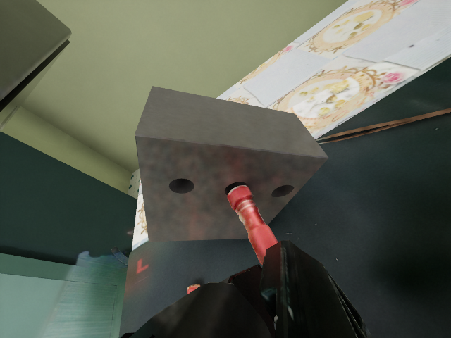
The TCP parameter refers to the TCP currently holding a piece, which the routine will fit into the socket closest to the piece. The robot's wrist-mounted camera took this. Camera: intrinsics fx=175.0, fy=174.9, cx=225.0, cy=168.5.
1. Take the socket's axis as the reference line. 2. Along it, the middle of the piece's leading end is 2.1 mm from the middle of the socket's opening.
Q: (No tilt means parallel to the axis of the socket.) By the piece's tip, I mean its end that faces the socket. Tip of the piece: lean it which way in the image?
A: Right
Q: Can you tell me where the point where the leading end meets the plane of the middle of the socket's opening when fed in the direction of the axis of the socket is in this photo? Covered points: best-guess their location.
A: (236, 188)
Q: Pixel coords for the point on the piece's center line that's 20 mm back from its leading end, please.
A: (250, 216)
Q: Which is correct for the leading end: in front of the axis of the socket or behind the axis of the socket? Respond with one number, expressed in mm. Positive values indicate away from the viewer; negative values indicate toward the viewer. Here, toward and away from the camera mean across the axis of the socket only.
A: -0.2
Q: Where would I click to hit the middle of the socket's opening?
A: (236, 189)
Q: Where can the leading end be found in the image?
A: (236, 191)
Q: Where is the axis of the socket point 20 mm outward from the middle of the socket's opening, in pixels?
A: (242, 215)
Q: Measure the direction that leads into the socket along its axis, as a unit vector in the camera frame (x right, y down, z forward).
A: [-0.13, -0.73, 0.67]
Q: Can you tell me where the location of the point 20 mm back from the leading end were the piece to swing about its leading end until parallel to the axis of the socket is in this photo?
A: (242, 218)
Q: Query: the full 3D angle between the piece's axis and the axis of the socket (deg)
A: 13
